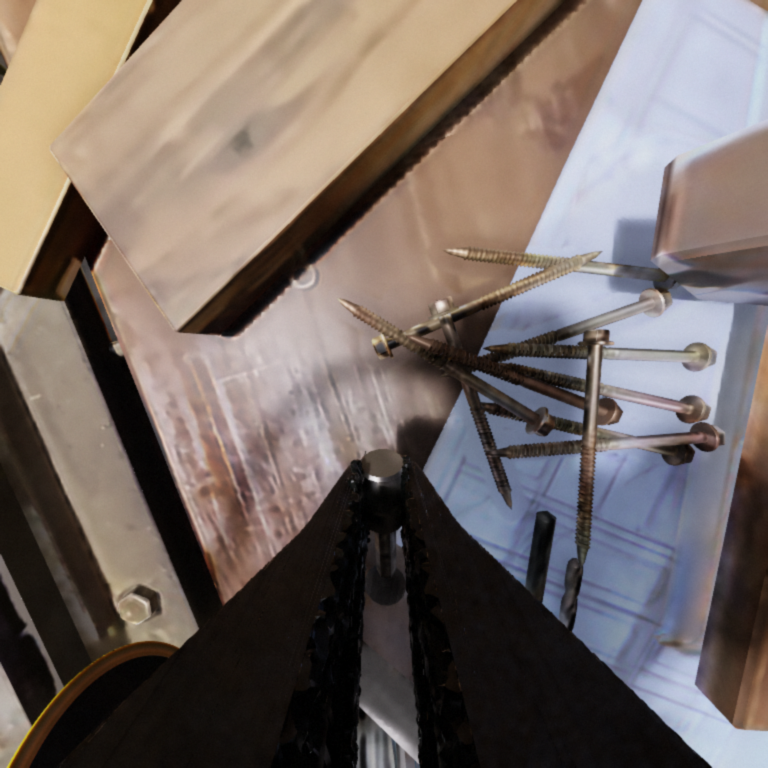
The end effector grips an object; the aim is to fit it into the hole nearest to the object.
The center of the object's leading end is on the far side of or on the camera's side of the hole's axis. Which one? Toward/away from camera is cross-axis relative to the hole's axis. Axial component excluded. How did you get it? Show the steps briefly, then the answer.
Leading end at [386, 570], hole at [385, 583]
Gap along the axis ≈ 1.7 mm
Pushed straight in, it lands at [386, 573]
Its miss has a component of 9.9 px away from the camera
Scale that way ≈ 3.01 px/mm
Offset = 9.9 / 3.01 = 3.3 mm
=> Far side

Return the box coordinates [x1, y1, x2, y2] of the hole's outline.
[364, 563, 405, 605]

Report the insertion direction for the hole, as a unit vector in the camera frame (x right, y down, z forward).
[-0.10, 0.87, 0.49]

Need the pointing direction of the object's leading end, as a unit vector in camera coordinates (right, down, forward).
[0.03, 0.87, 0.48]

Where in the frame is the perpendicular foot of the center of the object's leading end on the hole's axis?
[385, 580]

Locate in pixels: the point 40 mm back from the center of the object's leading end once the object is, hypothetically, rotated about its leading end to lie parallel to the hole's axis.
[401, 483]
